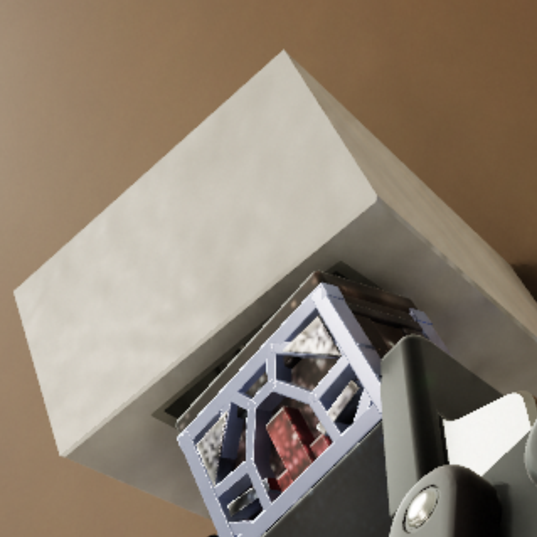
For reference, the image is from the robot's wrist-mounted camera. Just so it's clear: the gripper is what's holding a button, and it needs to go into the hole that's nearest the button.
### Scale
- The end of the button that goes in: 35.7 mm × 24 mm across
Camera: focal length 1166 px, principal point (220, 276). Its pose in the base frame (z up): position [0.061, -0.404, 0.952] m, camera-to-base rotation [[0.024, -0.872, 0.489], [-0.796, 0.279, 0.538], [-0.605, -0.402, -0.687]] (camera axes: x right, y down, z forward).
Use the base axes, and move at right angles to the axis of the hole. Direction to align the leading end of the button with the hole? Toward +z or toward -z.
-z

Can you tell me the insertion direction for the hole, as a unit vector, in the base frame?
[0.91, 0.42, 0.00]

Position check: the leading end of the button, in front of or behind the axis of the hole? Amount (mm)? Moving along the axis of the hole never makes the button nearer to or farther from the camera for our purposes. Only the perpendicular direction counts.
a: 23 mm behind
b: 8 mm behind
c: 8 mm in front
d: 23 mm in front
c

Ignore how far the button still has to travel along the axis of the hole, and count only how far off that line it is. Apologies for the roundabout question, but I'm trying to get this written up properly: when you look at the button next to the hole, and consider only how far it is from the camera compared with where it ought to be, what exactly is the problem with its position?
It's too close to the camera

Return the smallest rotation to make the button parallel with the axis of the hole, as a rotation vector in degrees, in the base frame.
[-2, 4, -1]

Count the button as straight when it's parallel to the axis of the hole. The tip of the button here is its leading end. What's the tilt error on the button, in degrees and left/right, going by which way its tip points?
3.0° left

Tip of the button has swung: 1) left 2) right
1

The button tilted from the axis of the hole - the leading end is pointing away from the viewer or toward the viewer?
toward

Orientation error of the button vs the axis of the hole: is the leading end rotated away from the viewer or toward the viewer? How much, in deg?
toward, 4.1 degrees

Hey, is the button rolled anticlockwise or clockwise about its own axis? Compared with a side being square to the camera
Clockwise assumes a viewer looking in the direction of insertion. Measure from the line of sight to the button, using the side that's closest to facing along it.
anticlockwise

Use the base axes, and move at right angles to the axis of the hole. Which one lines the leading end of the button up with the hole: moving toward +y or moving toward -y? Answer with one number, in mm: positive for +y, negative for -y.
3

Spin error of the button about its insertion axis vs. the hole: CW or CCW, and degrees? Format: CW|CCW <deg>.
CCW 10.8

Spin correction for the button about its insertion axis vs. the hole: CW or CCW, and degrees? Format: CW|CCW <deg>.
CW 10.8

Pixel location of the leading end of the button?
(290, 359)

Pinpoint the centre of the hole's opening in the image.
(294, 369)

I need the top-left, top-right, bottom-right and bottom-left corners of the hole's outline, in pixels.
(161, 410), (339, 266), (421, 329), (254, 458)

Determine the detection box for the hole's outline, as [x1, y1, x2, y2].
[161, 266, 421, 458]

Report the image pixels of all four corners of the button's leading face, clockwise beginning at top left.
(317, 263), (410, 296), (267, 441), (169, 423)

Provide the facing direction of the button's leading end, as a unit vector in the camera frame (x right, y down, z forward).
[-0.38, -0.69, 0.61]

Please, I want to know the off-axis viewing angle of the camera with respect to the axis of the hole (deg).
53.7 degrees

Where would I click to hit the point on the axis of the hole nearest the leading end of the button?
(302, 387)

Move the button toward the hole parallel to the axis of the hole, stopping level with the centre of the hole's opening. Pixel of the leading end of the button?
(281, 341)
